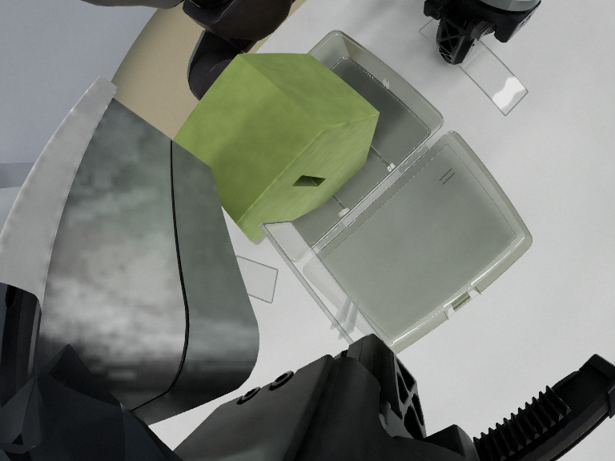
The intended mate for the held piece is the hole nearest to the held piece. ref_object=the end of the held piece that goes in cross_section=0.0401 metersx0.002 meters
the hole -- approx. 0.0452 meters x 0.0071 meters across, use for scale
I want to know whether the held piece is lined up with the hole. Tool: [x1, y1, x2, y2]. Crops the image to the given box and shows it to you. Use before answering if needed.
[80, 60, 430, 410]
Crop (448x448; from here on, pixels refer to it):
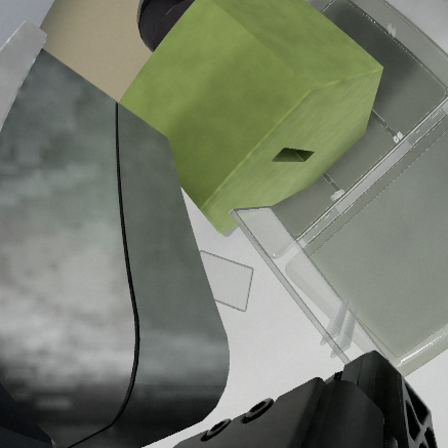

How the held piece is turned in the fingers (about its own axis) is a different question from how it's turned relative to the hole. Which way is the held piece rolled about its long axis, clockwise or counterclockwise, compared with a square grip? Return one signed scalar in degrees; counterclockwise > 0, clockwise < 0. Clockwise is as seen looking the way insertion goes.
0.8

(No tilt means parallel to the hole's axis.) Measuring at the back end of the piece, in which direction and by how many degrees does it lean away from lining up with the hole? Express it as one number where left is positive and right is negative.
+4.3°

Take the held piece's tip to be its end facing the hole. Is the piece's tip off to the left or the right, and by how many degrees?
The right, 4.3°

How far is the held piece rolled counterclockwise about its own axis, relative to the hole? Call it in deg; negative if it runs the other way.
-6.2

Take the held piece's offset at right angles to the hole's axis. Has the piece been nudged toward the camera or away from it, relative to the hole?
Toward it

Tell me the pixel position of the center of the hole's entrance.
(296, 155)

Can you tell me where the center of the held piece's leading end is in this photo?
(252, 208)

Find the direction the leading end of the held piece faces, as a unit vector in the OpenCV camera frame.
[-0.60, -0.79, 0.11]

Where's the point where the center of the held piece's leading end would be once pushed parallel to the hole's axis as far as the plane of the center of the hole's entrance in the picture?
(240, 194)
